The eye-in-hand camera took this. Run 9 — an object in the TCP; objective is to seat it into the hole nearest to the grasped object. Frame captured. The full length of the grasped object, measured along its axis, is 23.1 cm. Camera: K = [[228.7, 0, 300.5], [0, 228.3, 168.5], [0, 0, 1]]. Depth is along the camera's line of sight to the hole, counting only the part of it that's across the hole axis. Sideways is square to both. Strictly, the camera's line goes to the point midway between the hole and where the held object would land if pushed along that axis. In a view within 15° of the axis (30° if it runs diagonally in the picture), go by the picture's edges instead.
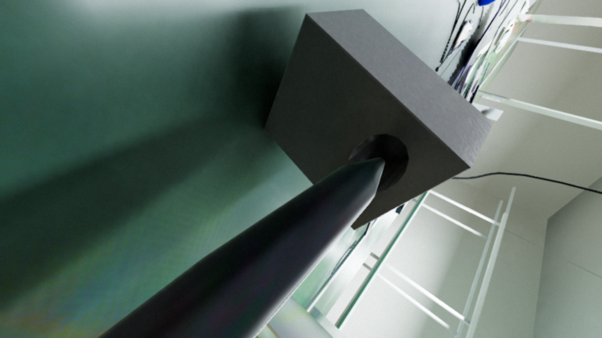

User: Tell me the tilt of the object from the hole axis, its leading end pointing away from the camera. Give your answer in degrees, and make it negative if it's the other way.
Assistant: -11
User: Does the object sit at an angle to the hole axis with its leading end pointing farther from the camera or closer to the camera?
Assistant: Closer
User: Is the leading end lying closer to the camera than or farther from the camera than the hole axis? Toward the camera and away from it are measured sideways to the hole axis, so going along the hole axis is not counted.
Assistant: Closer
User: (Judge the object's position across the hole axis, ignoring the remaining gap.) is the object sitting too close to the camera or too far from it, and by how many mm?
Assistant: too close to the camera, 4.5 mm
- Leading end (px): (379, 163)
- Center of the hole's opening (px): (374, 165)
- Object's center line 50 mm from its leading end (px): (300, 232)
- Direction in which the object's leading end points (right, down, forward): [0.73, -0.53, 0.43]
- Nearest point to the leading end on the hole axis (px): (372, 167)
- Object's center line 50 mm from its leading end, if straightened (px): (310, 228)
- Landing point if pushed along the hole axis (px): (380, 161)
